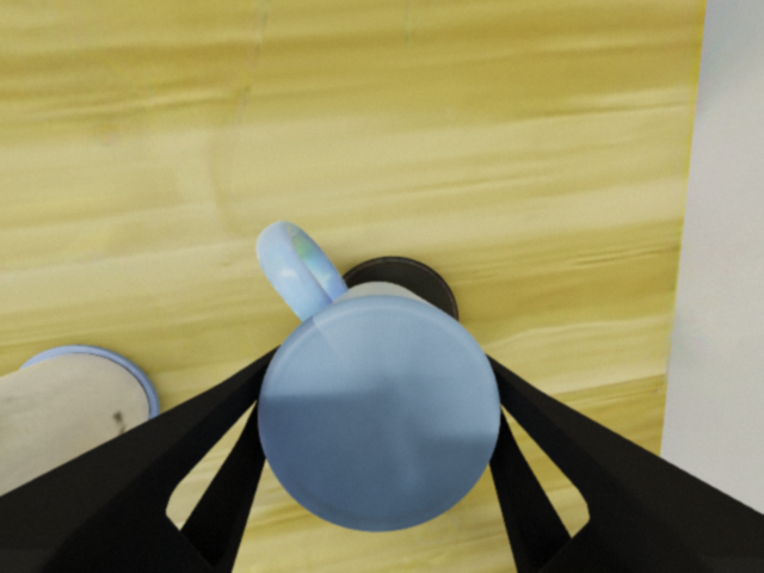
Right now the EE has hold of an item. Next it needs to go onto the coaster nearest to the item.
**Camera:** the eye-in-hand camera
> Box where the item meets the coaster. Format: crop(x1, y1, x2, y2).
crop(200, 200, 530, 530)
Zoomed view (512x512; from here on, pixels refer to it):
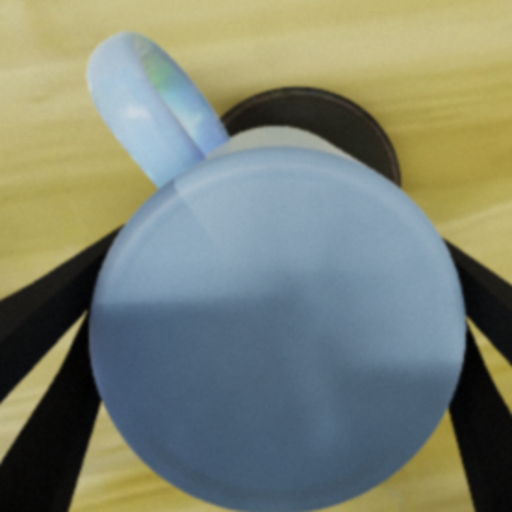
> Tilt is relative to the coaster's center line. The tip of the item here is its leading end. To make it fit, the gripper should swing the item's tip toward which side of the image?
Left
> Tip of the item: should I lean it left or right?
Left.
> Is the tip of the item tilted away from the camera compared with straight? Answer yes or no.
yes
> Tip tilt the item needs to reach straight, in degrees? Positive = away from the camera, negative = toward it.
-8°
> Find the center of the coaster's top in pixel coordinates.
(296, 196)
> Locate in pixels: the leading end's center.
(275, 218)
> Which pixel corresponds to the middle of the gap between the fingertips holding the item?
(278, 245)
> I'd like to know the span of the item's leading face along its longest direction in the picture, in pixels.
184
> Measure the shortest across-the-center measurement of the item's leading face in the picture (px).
180
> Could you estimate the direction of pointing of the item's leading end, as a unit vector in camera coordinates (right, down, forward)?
[-0.03, -0.06, 1.00]
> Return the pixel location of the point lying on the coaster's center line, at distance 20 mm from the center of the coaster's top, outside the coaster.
(302, 210)
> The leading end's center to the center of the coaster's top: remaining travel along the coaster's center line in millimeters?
Unclear at this size: probably 21 to 42 mm. A closer look would help.
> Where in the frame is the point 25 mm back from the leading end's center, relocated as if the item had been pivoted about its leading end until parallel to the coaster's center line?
(280, 244)
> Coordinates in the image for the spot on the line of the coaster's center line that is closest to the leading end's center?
(304, 216)
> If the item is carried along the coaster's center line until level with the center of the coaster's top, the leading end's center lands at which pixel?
(271, 197)
